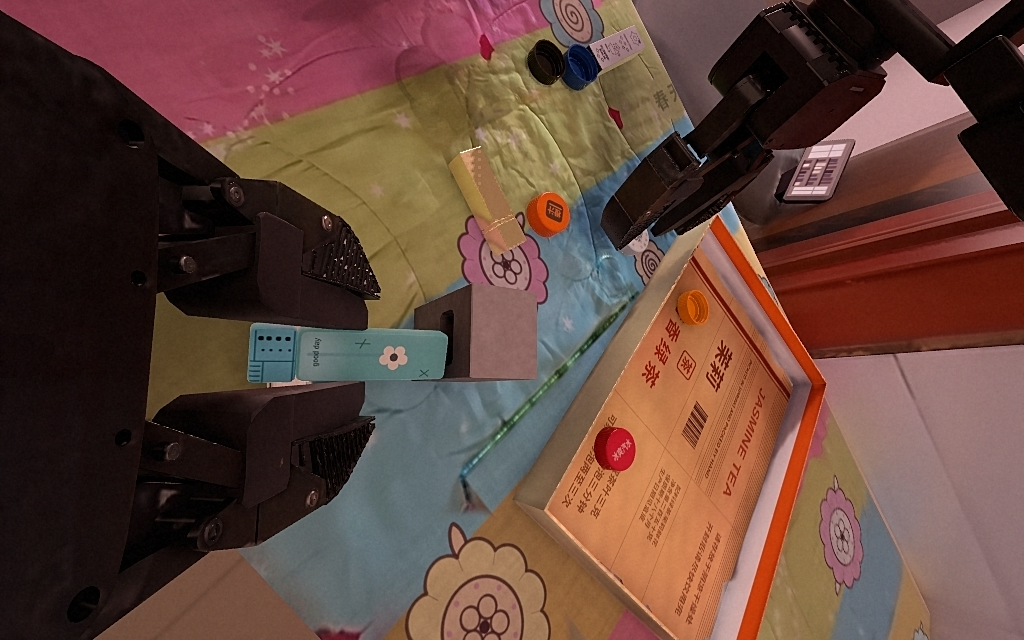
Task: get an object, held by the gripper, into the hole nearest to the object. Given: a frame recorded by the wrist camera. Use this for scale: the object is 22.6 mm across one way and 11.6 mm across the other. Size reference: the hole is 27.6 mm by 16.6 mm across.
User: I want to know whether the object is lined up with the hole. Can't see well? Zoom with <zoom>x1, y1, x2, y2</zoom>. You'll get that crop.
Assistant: <zoom>280, 210, 500, 430</zoom>
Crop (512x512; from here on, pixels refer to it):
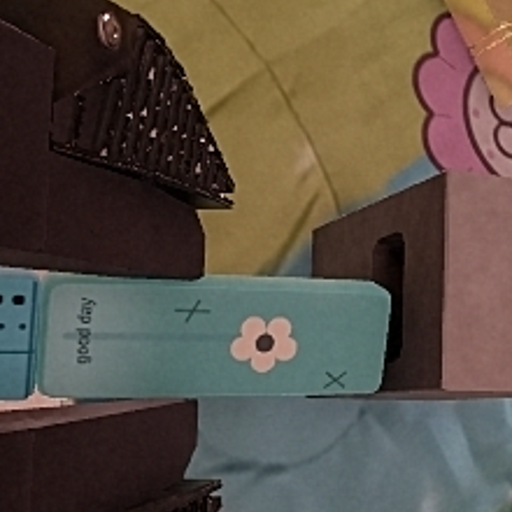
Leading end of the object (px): [380, 337]
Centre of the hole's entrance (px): [386, 298]
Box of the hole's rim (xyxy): [368, 229, 405, 365]
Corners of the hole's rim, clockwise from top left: [372, 240], [405, 229], [401, 361], [368, 365]
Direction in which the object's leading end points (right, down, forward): [0.86, 0.05, 0.51]
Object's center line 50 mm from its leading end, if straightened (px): [130, 323]
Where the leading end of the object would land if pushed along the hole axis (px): [387, 337]
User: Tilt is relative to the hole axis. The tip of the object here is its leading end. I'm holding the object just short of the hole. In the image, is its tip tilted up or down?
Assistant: Up
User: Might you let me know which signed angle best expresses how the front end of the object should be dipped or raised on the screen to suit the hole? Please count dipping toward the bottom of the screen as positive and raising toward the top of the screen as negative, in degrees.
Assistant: +2°
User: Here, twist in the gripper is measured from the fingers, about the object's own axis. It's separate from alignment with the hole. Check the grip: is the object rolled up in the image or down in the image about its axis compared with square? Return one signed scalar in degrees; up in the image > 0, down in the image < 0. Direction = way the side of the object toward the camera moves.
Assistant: -15
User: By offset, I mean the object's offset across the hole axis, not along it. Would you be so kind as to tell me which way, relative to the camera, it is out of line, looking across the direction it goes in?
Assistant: Toward the camera
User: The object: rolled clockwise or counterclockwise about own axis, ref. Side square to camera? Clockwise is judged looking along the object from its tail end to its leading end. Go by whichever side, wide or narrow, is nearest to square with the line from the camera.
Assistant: Clockwise
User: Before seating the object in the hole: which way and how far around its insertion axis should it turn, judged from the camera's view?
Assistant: counterclockwise 19°
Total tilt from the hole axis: 3°
